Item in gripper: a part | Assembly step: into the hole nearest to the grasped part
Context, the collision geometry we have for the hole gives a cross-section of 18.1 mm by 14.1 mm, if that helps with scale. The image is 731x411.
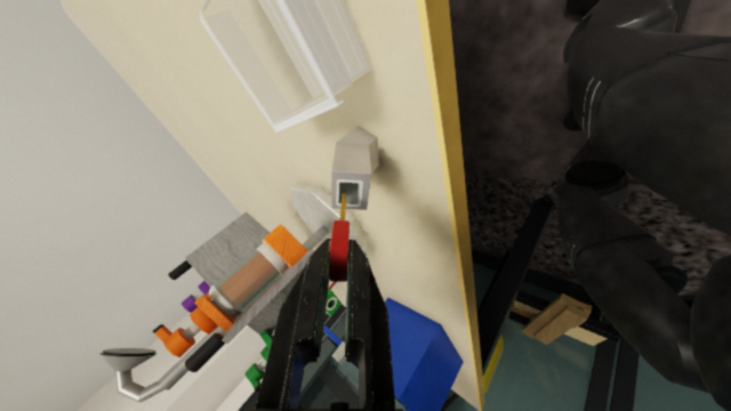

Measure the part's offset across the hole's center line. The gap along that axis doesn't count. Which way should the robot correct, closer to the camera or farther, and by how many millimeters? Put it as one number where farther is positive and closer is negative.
-2.3 mm
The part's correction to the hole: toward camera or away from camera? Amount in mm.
Toward camera, 2.3 mm.
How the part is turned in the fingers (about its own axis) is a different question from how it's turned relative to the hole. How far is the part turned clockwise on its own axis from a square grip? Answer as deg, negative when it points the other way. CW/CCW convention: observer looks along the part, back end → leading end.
-2
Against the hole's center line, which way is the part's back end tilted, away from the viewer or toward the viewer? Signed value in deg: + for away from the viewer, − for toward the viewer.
2
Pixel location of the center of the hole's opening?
(349, 193)
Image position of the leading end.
(344, 196)
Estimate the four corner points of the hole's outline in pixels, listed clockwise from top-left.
(339, 182), (360, 183), (358, 204), (338, 203)
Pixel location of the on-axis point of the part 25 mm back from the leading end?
(342, 223)
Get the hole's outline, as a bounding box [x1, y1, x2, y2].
[338, 182, 360, 204]
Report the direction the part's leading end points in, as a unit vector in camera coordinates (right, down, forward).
[-0.01, -0.66, 0.75]
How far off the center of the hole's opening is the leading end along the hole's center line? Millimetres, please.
0.9 mm
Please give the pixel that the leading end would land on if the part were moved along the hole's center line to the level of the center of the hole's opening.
(344, 196)
